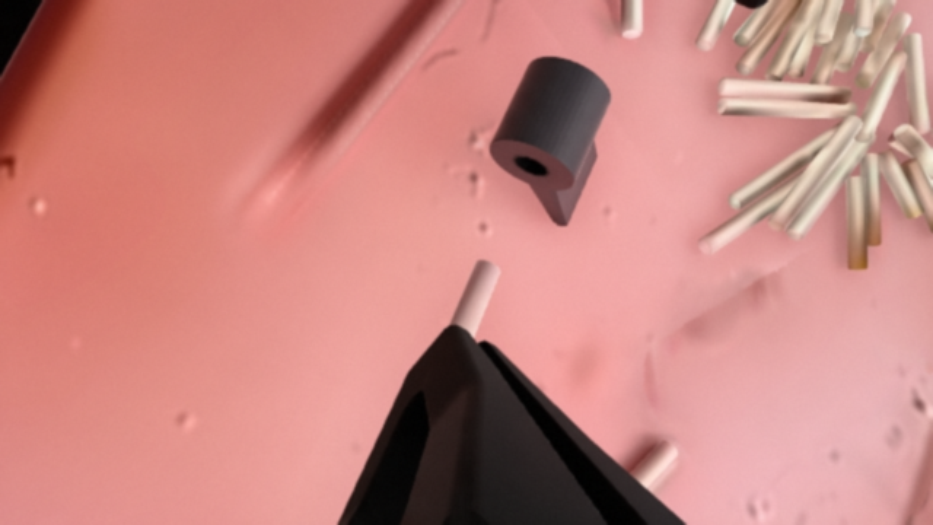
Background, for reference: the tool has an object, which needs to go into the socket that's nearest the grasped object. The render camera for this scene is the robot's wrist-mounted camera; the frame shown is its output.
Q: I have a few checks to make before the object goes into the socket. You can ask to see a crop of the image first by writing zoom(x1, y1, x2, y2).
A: zoom(310, 70, 720, 480)
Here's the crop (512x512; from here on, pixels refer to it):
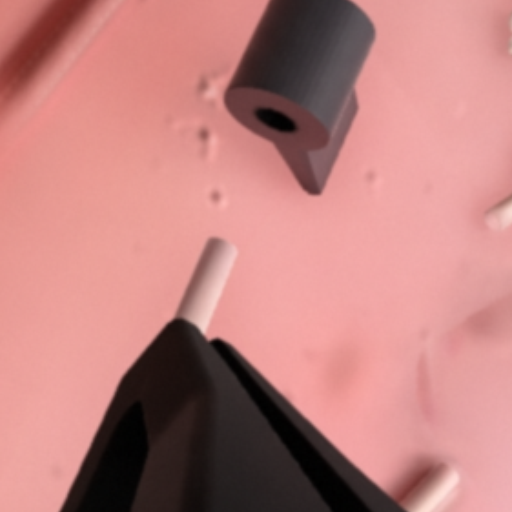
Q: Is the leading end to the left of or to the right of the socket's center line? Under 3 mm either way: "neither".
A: neither
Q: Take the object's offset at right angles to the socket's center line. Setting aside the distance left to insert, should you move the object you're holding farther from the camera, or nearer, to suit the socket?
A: Farther
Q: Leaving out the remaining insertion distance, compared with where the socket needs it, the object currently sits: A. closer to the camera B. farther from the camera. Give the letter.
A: A
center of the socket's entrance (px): (275, 120)
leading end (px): (223, 243)
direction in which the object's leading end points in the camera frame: [0.38, -0.88, 0.28]
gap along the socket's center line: 28.2 mm
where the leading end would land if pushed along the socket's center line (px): (295, 85)
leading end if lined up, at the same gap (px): (209, 263)
